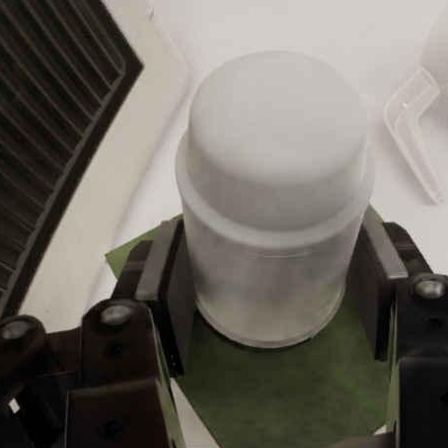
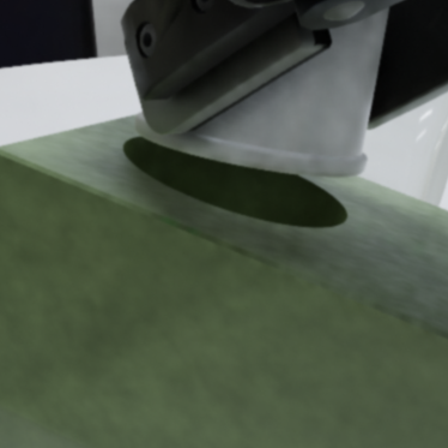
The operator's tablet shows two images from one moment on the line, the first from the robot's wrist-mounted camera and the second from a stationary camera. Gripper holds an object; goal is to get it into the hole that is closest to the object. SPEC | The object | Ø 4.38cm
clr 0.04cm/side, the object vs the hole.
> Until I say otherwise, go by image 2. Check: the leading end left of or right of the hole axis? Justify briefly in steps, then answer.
Leading end at [248, 153], hole at [236, 178]
Gap along the axis ≈ 5.3 mm
Pushed straight in, it lands at [239, 179]
Its miss has a component of 3.4 px right
Scale that way ≈ 5.24 px/mm
Offset = 3.4 / 5.24 = 0.6 mm
So: right
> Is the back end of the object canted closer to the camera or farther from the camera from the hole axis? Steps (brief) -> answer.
If it were straight, the object would be seen about 78° from end-on
It's seen about 82° from end-on
Its back end leans 82 - 78 = 4° farther from the camera, so its leading end points closer to the camera
So: farther
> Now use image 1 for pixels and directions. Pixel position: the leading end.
[267, 274]
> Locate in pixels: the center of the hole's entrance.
[264, 278]
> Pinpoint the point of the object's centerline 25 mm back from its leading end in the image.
[271, 233]
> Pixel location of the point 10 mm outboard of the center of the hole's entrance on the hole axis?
[266, 268]
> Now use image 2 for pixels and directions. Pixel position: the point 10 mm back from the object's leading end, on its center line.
[259, 99]
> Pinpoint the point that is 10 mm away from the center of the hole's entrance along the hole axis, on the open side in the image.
[252, 127]
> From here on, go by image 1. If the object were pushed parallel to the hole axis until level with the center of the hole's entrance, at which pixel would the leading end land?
[266, 279]
